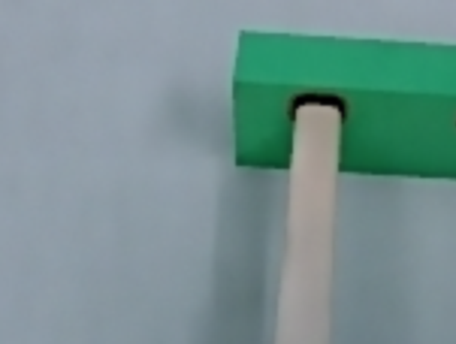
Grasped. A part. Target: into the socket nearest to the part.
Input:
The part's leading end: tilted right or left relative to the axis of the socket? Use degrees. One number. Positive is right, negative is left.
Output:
1
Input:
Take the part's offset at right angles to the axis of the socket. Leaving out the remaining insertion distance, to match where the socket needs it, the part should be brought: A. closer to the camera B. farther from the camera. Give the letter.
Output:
A
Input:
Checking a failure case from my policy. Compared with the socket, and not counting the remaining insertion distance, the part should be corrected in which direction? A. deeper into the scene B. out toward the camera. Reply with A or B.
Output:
B
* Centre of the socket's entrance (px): (318, 109)
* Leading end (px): (318, 116)
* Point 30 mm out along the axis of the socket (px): (313, 200)
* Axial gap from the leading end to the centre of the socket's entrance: 0.8 mm
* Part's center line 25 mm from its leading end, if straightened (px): (314, 191)
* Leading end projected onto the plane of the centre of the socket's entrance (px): (318, 114)
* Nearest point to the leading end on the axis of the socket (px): (317, 111)
